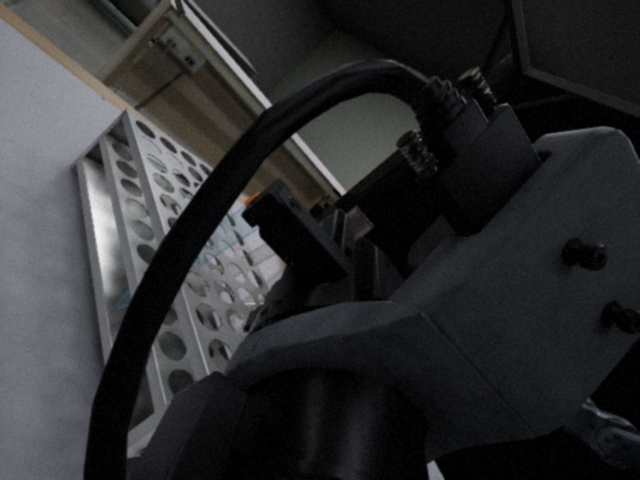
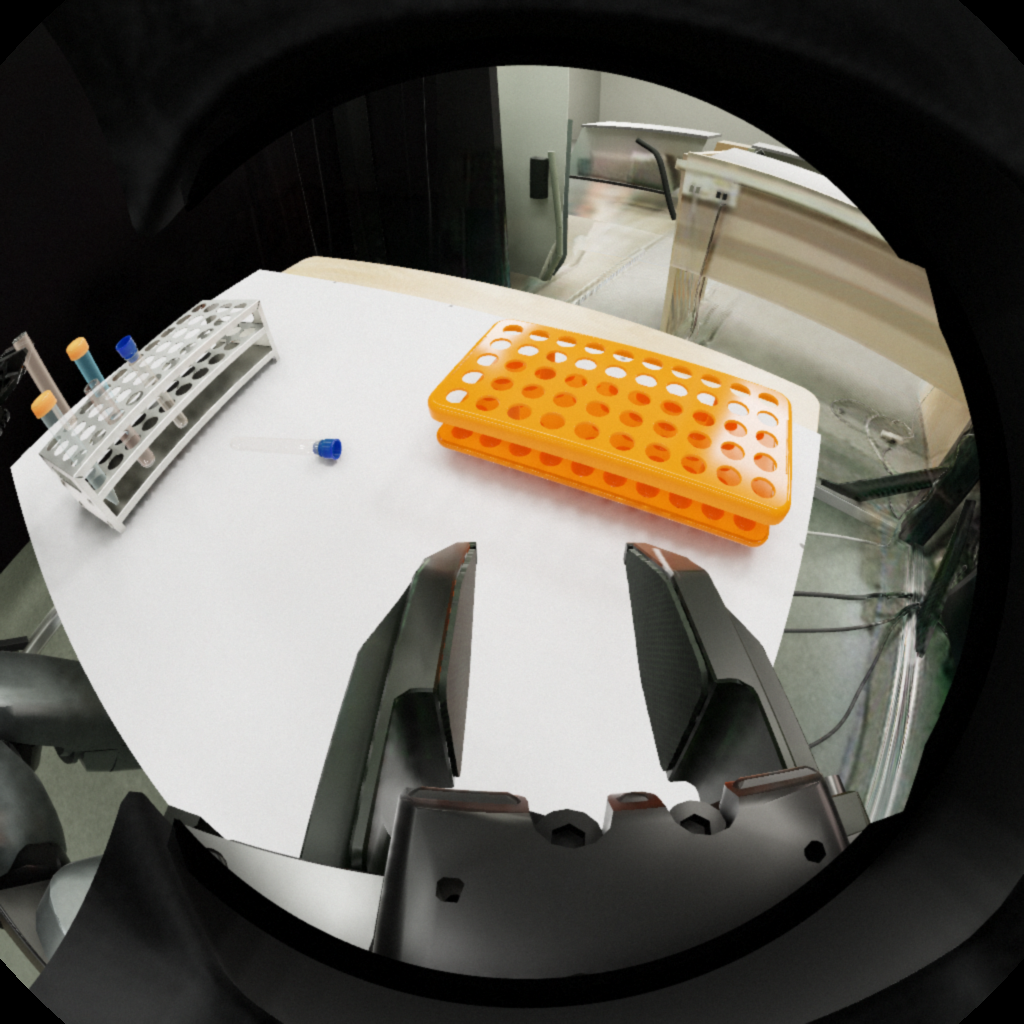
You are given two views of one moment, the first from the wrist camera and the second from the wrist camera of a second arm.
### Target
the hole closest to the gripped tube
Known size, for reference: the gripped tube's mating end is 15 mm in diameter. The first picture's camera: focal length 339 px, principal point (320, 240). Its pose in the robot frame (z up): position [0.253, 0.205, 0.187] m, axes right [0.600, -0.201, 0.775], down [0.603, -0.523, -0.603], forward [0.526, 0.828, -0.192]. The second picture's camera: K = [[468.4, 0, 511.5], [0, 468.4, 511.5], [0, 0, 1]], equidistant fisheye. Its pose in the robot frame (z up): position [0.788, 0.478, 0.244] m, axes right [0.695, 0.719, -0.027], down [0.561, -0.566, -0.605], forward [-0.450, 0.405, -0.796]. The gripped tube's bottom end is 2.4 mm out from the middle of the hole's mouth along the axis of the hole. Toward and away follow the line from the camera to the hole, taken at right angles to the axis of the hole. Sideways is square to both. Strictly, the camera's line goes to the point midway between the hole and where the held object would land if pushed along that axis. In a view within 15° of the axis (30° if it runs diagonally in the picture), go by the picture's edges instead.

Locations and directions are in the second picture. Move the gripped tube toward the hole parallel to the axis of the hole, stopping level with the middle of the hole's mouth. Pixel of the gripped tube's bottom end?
(74, 429)
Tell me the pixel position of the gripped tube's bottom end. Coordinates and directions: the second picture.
(73, 427)
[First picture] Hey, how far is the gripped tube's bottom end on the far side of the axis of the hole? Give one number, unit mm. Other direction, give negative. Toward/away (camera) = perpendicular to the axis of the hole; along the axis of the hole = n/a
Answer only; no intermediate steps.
-5
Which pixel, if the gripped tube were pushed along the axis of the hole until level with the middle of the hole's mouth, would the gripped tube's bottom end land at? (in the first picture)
(232, 324)
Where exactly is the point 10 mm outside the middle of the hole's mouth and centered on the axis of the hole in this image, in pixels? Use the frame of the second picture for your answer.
(72, 420)
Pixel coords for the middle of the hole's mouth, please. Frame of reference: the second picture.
(78, 428)
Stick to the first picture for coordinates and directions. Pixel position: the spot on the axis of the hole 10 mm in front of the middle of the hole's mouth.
(248, 313)
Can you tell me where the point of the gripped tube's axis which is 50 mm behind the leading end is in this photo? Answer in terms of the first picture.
(297, 271)
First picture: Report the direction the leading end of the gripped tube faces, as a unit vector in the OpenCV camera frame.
[-0.76, 0.63, 0.18]
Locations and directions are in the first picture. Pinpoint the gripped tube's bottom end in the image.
(235, 322)
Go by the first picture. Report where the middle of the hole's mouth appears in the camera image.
(236, 322)
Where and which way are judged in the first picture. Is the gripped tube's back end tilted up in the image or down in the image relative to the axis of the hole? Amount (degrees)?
up, 2°
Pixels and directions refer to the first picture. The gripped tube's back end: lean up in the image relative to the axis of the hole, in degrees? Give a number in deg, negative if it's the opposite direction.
2
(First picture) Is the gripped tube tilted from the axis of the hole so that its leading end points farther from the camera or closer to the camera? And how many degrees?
closer, 1°
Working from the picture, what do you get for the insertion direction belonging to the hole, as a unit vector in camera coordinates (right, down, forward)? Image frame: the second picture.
[0.03, 0.60, 0.80]
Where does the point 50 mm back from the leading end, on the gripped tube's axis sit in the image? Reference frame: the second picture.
(45, 384)
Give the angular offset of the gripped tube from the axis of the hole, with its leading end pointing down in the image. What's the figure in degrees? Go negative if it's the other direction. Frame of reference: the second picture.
2
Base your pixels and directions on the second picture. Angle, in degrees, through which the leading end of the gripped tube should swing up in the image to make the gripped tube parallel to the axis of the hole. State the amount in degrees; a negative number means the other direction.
2
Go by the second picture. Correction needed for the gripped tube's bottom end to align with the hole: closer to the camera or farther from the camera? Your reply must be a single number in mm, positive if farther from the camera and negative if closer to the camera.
-4
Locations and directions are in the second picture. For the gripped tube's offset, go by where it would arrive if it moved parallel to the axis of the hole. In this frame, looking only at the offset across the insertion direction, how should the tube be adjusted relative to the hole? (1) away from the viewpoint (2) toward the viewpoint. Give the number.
2
